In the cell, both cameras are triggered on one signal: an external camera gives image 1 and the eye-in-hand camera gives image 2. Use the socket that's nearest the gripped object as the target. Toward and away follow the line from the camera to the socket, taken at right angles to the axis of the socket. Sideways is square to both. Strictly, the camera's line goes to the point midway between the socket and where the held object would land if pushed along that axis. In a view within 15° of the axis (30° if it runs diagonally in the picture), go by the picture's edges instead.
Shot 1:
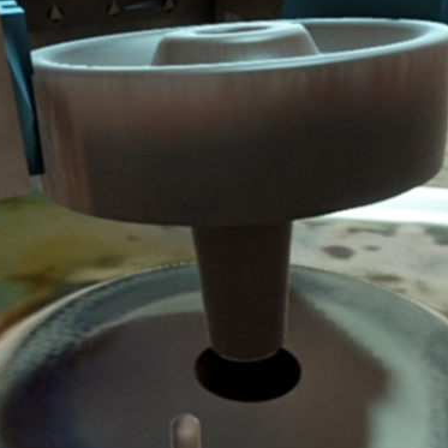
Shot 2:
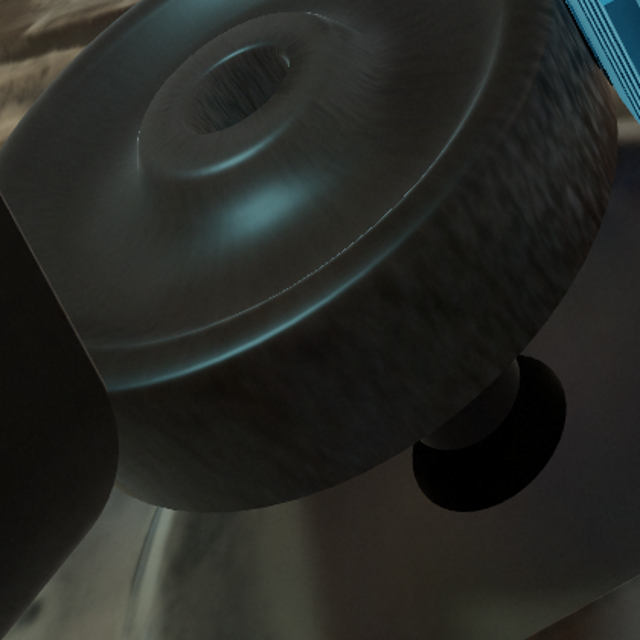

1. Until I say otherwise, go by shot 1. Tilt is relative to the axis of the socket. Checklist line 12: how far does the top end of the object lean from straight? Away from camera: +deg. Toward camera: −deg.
2.9°

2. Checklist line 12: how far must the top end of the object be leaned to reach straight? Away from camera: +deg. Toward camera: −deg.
-2.9°

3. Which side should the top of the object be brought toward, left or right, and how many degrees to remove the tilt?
Right, 4.4°

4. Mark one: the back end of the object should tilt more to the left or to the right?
right
